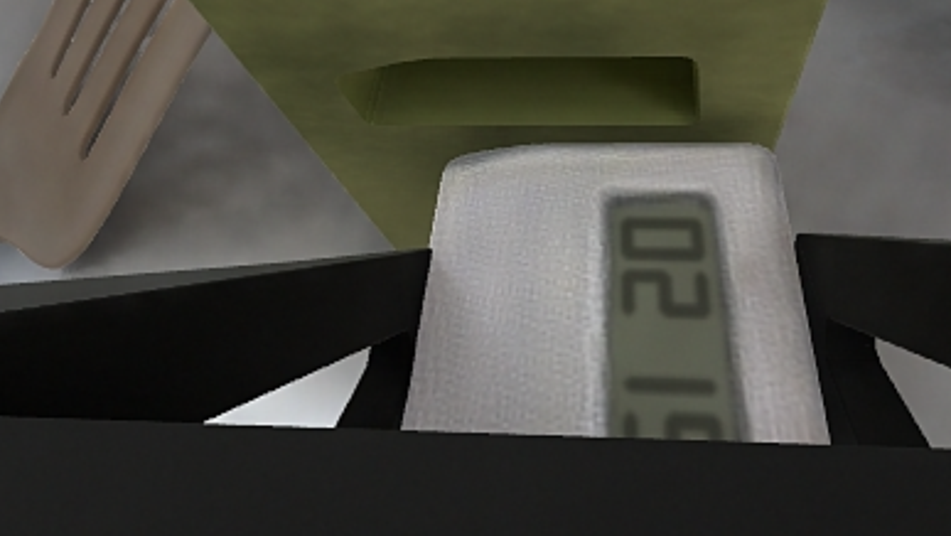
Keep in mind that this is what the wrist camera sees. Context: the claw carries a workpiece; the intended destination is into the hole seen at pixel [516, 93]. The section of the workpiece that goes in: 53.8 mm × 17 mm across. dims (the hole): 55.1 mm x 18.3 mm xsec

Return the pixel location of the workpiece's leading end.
(607, 165)
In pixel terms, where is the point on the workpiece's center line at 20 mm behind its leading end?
(607, 281)
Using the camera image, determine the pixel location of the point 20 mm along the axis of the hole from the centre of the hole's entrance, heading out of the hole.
(502, 217)
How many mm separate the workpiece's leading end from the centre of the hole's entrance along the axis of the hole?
3 mm
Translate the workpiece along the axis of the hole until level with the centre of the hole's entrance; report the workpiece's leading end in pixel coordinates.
(607, 147)
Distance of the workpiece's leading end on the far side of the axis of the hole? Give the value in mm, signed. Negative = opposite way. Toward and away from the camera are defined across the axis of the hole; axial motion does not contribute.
15
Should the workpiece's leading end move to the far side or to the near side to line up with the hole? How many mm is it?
15 mm to the near side
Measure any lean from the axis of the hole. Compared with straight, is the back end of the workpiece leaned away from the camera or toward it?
Toward the camera
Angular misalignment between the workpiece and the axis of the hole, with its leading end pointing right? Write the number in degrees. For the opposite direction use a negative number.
-1
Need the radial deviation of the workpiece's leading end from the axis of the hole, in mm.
21
